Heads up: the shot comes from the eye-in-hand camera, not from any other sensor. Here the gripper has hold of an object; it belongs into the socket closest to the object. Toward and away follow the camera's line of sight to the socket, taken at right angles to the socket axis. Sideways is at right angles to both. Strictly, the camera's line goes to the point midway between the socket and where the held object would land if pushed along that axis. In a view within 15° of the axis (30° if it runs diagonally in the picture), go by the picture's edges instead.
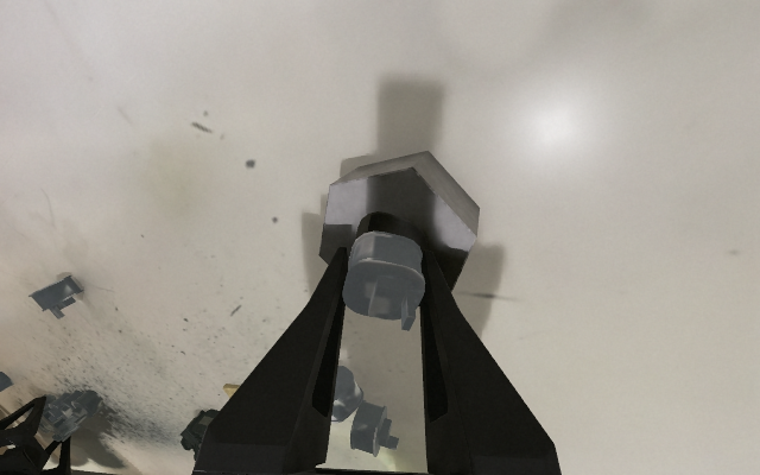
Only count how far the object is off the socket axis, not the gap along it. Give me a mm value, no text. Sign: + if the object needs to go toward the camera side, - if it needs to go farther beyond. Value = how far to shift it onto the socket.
3
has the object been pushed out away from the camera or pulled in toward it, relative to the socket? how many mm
pushed out away from the camera, 3 mm
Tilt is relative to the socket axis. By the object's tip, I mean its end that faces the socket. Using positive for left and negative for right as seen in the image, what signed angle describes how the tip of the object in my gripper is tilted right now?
18°
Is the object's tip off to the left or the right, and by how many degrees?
The left, 18°
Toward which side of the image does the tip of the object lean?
Left
